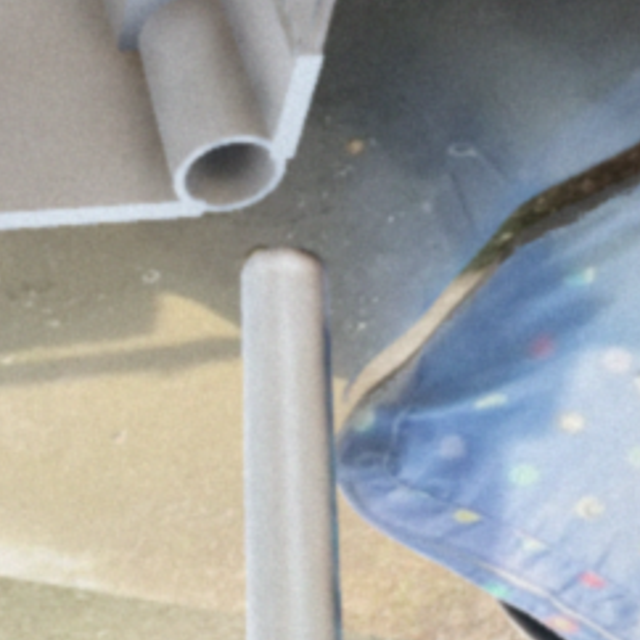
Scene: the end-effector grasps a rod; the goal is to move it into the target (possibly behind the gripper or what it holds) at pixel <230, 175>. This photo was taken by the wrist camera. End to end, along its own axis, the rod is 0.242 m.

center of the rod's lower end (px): x=284, y=271
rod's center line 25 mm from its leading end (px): x=288, y=401
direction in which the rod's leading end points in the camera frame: [0.00, -0.90, 0.43]
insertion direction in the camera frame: [-0.20, -0.88, 0.44]
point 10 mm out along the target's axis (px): x=243, y=224
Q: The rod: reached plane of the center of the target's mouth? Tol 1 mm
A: no
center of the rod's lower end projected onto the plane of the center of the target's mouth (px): x=272, y=226
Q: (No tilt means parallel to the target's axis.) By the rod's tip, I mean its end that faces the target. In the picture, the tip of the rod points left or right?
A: right
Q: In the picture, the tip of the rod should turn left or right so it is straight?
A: left
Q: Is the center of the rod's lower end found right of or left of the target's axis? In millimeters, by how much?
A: 4.3 mm right
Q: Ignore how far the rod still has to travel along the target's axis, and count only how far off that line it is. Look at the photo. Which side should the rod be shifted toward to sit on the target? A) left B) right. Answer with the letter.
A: A
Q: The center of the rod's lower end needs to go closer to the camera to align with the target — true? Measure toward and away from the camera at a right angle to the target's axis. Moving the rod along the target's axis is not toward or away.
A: yes
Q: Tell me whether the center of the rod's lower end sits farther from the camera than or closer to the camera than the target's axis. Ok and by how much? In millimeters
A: 16.5 mm farther
